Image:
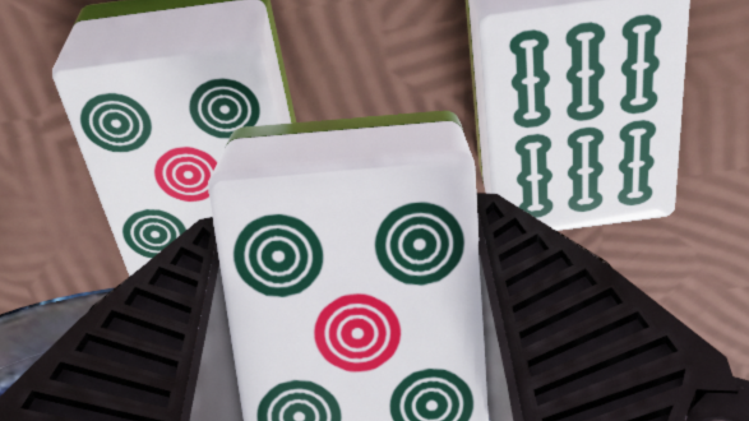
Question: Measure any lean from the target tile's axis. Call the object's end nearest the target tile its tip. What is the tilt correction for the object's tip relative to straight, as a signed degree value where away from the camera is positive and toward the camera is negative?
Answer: -17°
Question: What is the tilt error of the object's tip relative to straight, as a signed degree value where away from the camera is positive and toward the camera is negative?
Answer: +17°
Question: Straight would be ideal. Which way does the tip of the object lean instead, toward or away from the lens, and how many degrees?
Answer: Away from the lens, 17°
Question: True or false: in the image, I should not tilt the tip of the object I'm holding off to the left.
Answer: False
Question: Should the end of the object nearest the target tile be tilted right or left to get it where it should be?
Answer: left
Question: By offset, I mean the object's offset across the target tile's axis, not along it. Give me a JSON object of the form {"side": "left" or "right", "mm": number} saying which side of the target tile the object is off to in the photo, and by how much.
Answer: {"side": "right", "mm": 30}
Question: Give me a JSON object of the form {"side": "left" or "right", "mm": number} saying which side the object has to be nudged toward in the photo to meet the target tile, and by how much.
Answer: {"side": "left", "mm": 30}
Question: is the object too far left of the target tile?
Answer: no
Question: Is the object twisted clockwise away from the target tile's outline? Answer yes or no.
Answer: Yes
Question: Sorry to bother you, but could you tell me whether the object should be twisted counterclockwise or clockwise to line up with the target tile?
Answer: Counterclockwise
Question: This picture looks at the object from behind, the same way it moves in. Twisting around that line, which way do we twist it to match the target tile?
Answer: Counterclockwise.
